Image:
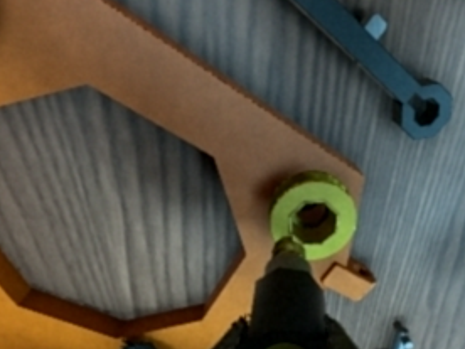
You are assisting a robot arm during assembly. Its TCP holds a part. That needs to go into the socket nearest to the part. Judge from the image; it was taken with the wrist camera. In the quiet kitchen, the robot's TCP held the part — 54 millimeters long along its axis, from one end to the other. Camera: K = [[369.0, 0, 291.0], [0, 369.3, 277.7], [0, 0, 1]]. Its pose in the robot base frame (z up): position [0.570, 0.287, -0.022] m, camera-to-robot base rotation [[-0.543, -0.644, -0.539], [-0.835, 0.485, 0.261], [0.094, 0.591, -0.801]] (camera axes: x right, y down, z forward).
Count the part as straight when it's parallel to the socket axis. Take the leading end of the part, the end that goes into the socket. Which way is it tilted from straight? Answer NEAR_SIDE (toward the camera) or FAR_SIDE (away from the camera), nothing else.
FAR_SIDE
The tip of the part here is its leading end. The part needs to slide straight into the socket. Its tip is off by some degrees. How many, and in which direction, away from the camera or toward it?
2 degrees, away from the camera.
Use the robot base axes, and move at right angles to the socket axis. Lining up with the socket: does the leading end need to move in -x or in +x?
-x
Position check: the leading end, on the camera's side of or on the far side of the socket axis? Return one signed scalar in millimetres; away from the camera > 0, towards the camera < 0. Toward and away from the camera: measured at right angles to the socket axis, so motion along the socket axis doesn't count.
0
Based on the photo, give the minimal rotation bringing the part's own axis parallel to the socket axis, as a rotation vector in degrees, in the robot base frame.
[4, -4, 0]
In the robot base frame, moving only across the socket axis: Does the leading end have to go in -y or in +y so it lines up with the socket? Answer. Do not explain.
-y
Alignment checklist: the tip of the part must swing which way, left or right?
left
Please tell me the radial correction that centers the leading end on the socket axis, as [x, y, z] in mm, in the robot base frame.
[-3.5, -10.5, 0.0]
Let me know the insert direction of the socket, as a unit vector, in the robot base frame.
[0.00, 0.00, -1.00]
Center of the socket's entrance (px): [313, 224]
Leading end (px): [289, 248]
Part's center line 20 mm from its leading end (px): [288, 281]
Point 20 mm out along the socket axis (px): [321, 251]
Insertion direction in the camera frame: [-0.09, -0.59, 0.80]
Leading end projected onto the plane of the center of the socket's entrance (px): [286, 231]
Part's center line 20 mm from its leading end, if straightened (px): [294, 281]
